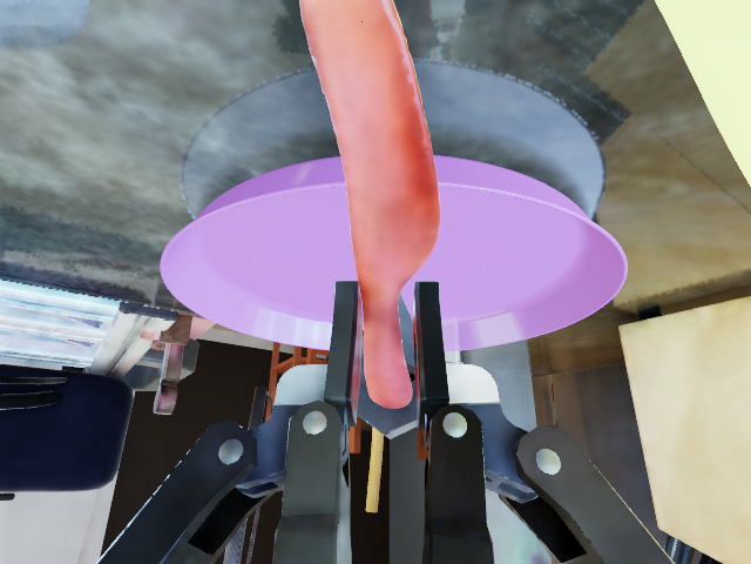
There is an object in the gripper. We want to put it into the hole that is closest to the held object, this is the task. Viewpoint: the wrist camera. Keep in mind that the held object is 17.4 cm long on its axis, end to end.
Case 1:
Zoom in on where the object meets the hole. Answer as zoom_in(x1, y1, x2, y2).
zoom_in(320, 300, 490, 470)
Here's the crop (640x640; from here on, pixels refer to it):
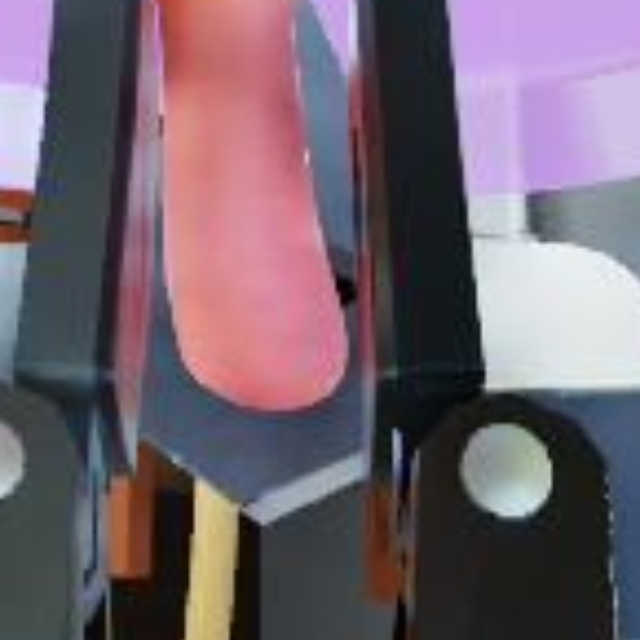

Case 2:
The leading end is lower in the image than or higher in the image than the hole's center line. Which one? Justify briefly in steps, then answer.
Leading end at (265, 401), hole at (260, 272)
Gap along the axis ≈ 0.7 mm
Pushed straight in, it lands at (265, 402)
Its miss has a component of 129.9 px down in the image
Scale that way ≈ 8.33 px/mm
Offset = 129.9 / 8.33 = 15.6 mm
Answer: Lower

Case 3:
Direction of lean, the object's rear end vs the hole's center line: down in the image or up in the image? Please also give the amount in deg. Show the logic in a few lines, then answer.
Leading end at (265, 401)
50 mm back along its center line: (257, 203)
If it were straight, that would be at (218, 333)
The difference has a component of 133.4 px up in the image
At about 10.58 px/mm, that's 133.4 / 10.58 = 12.6 mm
Its rear end leans asin(12.6 / 50) = 15° that way, so its leading end points down in the image
Answer: 15° up

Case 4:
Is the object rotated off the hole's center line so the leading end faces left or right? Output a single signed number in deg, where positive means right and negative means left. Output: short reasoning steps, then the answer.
Leading end at (265, 401)
50 mm back along its center line: (257, 203)
If it were straight, that would be at (218, 333)
The difference has a component of 38.0 px right
At about 10.53 px/mm, that's 38.0 / 10.53 = 3.6 mm
Its rear end leans asin(3.6 / 50) = 4° that way, so its leading end points left
Answer: -4

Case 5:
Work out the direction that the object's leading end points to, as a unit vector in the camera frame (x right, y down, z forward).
[0.04, 0.60, 0.80]

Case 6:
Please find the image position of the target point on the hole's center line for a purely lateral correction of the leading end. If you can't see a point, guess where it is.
(260, 271)
